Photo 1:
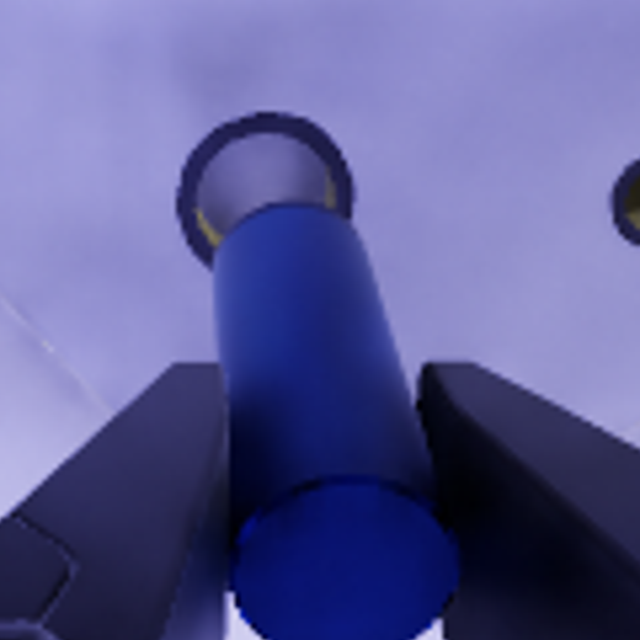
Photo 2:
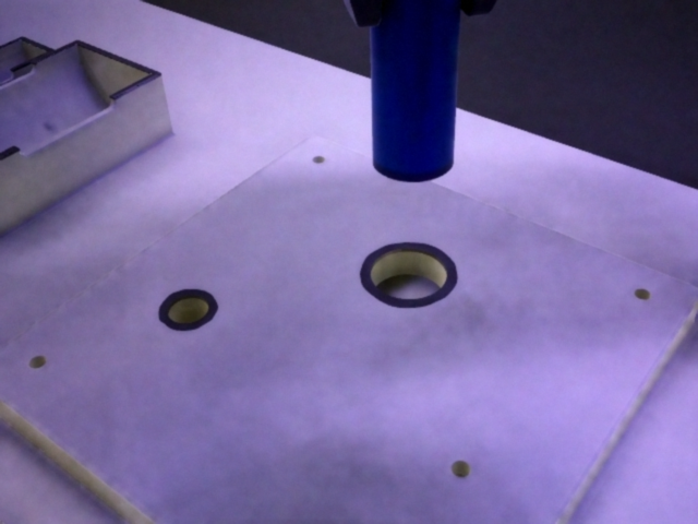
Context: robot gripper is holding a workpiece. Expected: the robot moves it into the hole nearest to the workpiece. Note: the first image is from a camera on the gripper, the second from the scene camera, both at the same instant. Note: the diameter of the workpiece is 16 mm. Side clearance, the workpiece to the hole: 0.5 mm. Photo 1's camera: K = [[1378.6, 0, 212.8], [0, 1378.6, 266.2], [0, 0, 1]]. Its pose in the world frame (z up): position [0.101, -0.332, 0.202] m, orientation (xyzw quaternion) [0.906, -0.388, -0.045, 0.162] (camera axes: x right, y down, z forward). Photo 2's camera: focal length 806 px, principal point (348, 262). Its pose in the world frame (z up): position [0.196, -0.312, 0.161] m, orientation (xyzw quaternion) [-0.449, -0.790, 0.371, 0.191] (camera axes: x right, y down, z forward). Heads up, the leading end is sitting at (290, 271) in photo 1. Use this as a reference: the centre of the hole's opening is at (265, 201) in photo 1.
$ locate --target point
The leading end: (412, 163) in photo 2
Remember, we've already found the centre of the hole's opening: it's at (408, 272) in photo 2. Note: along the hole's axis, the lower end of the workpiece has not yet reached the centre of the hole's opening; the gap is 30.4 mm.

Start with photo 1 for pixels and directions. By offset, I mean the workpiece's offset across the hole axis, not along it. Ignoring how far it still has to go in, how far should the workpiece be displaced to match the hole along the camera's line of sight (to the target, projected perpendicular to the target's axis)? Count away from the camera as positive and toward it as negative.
+1.5 mm
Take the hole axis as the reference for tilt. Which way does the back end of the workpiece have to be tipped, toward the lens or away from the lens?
Toward the lens
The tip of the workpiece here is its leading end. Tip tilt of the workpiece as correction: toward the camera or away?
As correction, the tip should be tilted 5.0° away from the camera.
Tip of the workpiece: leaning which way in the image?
Right
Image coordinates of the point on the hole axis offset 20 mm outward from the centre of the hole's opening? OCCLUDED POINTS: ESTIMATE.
(280, 253)
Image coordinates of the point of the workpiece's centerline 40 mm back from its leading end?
(330, 495)
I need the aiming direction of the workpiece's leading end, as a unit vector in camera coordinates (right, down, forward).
[-0.02, -0.42, 0.91]
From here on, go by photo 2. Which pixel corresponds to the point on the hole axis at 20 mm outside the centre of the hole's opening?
(410, 201)
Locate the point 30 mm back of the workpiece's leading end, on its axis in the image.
(414, 13)
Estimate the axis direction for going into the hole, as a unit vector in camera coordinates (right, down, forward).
[0.03, 0.76, 0.65]
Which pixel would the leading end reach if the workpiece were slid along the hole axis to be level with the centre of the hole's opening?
(410, 277)
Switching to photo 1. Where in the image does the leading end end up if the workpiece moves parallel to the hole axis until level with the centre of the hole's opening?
(266, 188)
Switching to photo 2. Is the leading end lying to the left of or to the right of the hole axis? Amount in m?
Right, 0.0004 m
